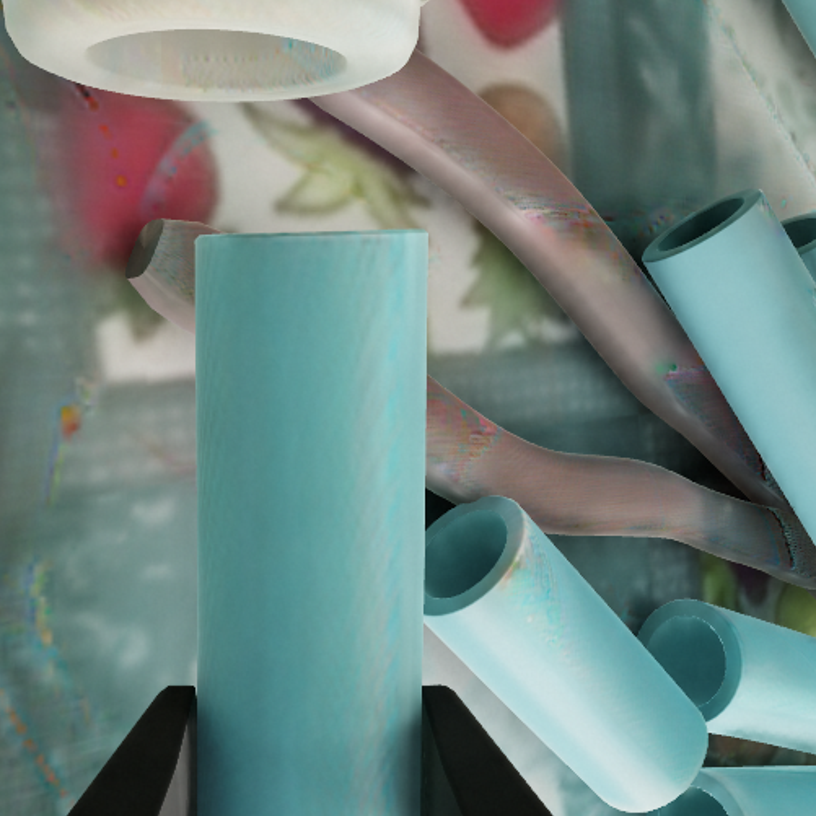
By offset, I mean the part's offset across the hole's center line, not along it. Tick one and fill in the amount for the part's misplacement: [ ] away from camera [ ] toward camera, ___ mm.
Away from camera, 1.5 mm

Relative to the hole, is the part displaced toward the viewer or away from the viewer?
Away from the viewer

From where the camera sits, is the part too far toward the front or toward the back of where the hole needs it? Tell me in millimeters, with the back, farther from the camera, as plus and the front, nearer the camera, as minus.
+1.5 mm

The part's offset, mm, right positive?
8.4 mm

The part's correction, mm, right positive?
-8.4 mm

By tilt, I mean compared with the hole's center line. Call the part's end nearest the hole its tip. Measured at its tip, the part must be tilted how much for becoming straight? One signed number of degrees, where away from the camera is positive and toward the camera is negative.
+3°
